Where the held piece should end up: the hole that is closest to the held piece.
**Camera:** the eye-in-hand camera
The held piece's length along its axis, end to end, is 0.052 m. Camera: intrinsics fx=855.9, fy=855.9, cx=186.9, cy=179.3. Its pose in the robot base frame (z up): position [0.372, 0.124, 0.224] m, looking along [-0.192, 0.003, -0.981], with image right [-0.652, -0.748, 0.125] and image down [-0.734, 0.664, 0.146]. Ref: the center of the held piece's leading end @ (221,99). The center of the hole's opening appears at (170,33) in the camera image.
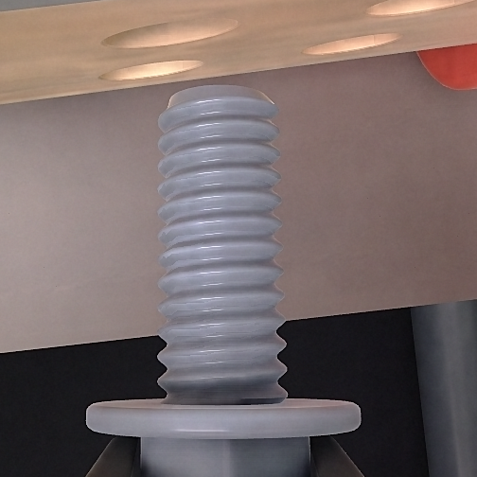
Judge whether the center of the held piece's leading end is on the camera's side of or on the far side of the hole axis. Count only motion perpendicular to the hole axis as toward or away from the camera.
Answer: far side
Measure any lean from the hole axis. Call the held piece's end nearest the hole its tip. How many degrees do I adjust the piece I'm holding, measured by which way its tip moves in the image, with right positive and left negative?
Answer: -7.3°
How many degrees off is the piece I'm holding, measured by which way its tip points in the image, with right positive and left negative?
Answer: 7.3°
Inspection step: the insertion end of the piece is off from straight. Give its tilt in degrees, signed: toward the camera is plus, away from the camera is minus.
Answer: -12.8°
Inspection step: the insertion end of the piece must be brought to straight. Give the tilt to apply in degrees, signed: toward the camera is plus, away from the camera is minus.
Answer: 12.8°
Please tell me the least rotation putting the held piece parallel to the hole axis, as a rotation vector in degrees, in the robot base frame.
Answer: [-5, -10, 9]
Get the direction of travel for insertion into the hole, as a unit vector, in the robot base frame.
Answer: [0.82, -0.55, -0.16]
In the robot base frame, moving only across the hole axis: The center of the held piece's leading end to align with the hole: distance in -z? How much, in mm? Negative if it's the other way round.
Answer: -2.7
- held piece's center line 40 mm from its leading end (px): (226,415)
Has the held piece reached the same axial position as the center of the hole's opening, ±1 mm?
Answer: no
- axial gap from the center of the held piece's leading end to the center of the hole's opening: 9.0 mm
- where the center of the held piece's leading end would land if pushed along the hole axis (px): (212,32)
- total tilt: 14.7 degrees
